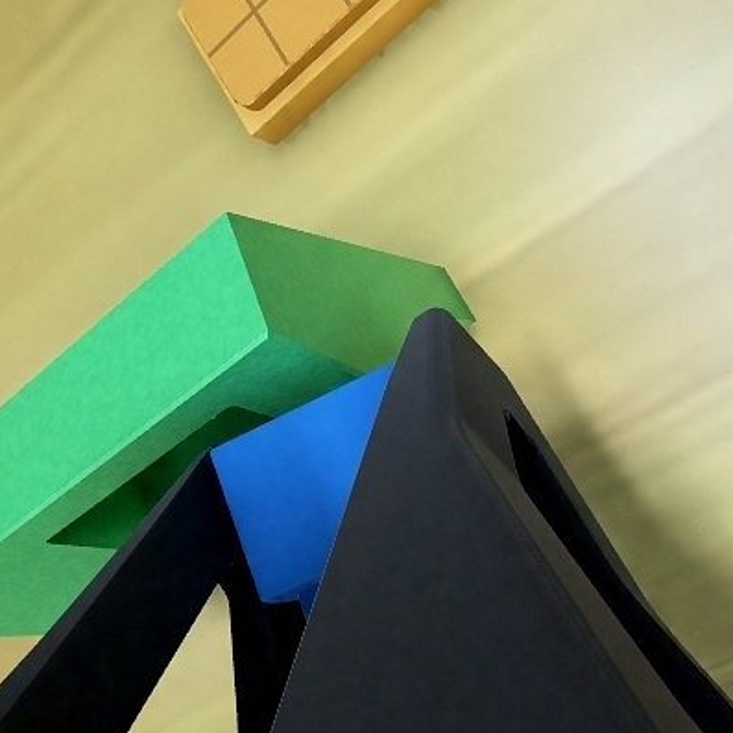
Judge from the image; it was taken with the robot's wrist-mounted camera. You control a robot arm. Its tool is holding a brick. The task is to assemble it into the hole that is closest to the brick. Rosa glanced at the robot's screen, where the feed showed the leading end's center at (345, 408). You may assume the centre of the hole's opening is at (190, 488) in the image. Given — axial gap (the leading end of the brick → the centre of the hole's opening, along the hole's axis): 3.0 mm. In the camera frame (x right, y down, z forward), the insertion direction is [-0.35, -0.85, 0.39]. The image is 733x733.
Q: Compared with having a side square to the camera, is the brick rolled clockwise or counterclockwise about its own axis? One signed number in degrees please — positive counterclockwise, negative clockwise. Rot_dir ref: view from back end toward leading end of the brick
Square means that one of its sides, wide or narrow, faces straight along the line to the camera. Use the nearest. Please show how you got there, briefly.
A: Across its leading end, its midline runs from (236, 461) to (460, 353)
Square to the camera, that would run from (226, 455) to (462, 362)
So it's rolled about 12° counterclockwise
Answer: 12
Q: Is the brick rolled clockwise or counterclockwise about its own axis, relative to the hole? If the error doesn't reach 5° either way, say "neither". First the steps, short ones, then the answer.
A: Across its leading end, its midline runs from (236, 461) to (460, 353)
Matched to the hole, that would run from (253, 464) to (449, 345)
So it's rolled about 15° clockwise
Answer: Clockwise
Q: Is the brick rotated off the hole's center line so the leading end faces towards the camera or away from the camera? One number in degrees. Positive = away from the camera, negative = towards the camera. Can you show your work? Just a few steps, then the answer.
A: If it were straight, the brick would be seen about 63° from end-on
It's seen about 71° from end-on
Its back end leans 71 - 63 = 8° away from the camera, so its leading end points towards the camera
Answer: -8
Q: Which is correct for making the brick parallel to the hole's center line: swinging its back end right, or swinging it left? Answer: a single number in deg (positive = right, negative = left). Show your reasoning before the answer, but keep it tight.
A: Leading end at (345, 408)
10 mm back along its center line: (374, 481)
If it were straight, that would be at (372, 478)
The difference has a component of 2.5 px right
At about 8.25 px/mm, that's 2.5 / 8.25 = 0.3 mm
Its back end leans asin(0.3 / 10) = 2° that way, so its leading end points left
Answer: -2
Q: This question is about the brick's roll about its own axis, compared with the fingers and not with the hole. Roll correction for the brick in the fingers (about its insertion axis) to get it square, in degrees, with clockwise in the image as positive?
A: -15°
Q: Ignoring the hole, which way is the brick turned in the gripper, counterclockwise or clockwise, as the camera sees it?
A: It's turned clockwise in the gripper.
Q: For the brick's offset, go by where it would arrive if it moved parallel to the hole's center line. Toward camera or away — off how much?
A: 14.5 mm toward the camera.
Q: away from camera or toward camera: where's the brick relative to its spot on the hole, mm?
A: toward camera, 14.5 mm
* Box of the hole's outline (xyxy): [43, 404, 333, 553]
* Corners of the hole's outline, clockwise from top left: (43, 543), (231, 404), (333, 436), (159, 553)
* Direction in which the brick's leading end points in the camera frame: [-0.37, -0.89, 0.26]
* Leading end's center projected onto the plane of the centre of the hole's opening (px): (338, 389)
